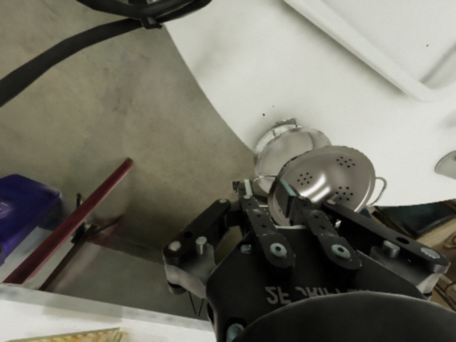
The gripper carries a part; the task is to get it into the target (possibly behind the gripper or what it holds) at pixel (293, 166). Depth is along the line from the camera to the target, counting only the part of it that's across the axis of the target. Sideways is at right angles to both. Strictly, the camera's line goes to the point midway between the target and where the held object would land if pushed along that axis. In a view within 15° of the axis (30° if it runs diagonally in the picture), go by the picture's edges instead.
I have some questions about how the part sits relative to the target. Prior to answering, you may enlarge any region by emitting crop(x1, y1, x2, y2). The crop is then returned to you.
crop(210, 90, 370, 250)
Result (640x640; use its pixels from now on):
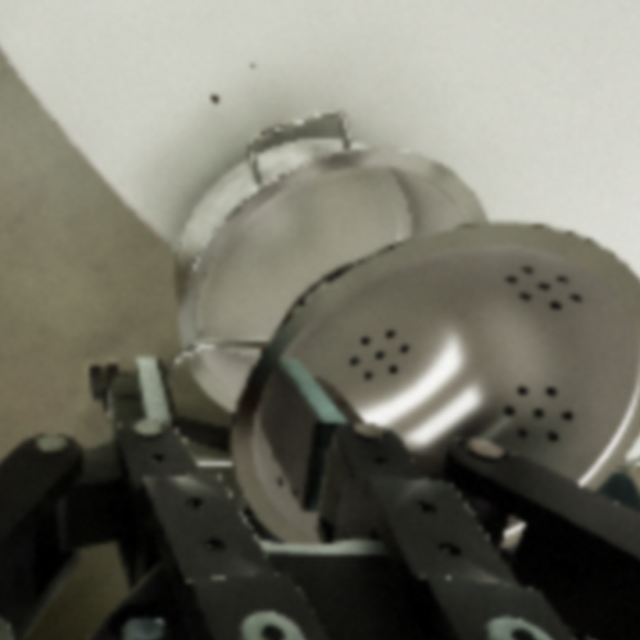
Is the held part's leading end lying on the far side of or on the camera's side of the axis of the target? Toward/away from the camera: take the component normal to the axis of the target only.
Far side
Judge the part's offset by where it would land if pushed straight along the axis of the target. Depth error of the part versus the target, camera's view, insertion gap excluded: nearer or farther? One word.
farther
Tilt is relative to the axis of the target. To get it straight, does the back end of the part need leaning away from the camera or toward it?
Away from the camera
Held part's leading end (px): (369, 343)
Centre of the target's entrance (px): (335, 305)
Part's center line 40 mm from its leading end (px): (441, 421)
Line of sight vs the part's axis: 37°
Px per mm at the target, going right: 3.3
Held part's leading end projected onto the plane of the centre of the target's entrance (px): (341, 313)
